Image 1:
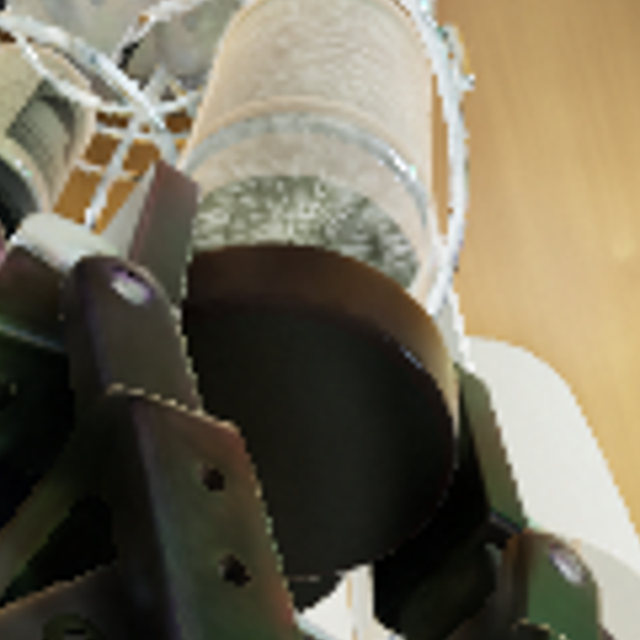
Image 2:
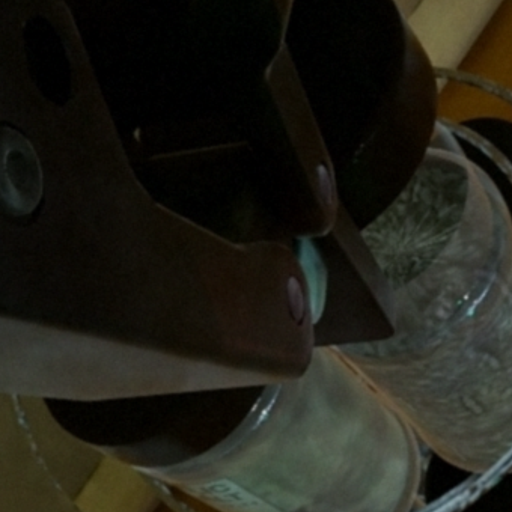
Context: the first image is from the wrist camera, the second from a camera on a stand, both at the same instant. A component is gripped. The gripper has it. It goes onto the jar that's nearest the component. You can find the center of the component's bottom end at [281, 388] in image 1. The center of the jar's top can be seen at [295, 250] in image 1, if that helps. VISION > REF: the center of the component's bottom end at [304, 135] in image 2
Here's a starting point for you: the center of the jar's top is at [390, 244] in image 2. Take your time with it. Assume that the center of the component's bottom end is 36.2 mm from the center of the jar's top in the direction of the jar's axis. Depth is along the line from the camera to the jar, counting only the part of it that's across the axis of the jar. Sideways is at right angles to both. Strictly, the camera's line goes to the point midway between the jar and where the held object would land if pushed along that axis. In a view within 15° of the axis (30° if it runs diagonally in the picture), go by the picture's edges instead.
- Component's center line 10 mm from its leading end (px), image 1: [273, 438]
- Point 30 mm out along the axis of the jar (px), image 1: [278, 358]
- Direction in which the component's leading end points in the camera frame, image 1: [0.09, -0.57, 0.82]
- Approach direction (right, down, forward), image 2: [0.38, 0.38, 0.84]
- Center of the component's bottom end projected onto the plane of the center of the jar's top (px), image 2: [391, 249]
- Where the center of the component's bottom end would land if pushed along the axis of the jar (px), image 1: [301, 252]
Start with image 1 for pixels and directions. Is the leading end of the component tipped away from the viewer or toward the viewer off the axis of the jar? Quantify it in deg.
2.5° toward
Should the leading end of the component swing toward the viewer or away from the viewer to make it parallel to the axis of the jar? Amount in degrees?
2.5° away
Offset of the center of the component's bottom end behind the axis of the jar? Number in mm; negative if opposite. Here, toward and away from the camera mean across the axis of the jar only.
0.2
